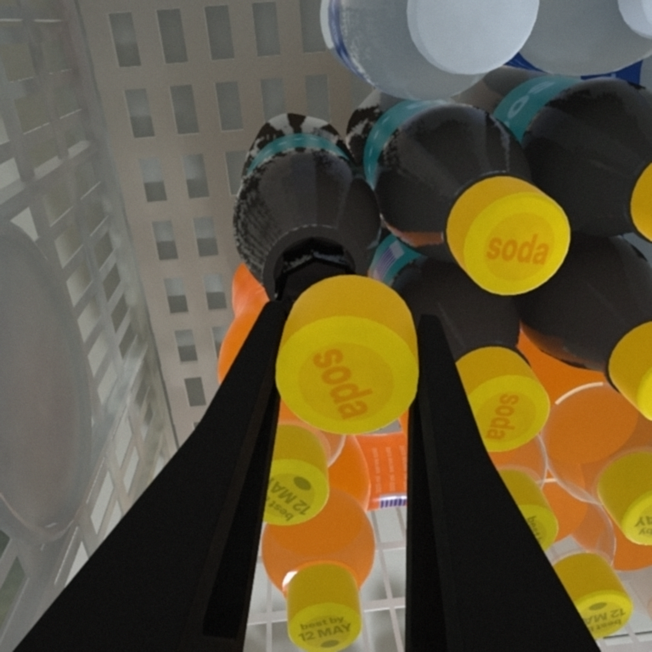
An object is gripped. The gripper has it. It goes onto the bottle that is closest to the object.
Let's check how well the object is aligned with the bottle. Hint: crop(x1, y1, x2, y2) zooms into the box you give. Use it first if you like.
crop(240, 150, 530, 440)
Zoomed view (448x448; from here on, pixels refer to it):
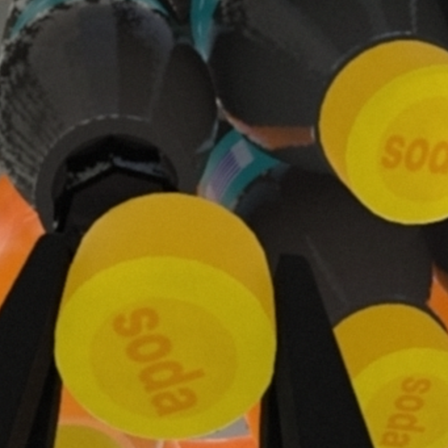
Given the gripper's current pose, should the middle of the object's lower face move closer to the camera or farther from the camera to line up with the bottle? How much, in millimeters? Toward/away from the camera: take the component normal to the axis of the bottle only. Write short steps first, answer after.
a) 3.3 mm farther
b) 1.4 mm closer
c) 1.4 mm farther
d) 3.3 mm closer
Leading end at (170, 282), bottle at (121, 229)
Gap along the axis ≈ 28.3 mm
Pushed straight on, it lands at (151, 204)
Its miss has a component of 17.7 px closer to the camera
Scale that way ≈ 5.42 px/mm
Offset = 17.7 / 5.42 = 3.3 mm
Final answer: a
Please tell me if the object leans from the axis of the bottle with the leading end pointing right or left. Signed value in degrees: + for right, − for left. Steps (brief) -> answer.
Leading end at (170, 282)
10 mm back along its center line: (166, 320)
If it were straight, that would be at (178, 317)
The difference has a component of 12.3 px left
At about 7.62 px/mm, that's 12.3 / 7.62 = 1.6 mm
Its back end leans asin(1.6 / 10) = 9° that way, so its leading end points right
Final answer: +9
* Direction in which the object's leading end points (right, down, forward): [0.08, -0.49, 0.87]
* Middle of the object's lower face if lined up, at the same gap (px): (134, 310)
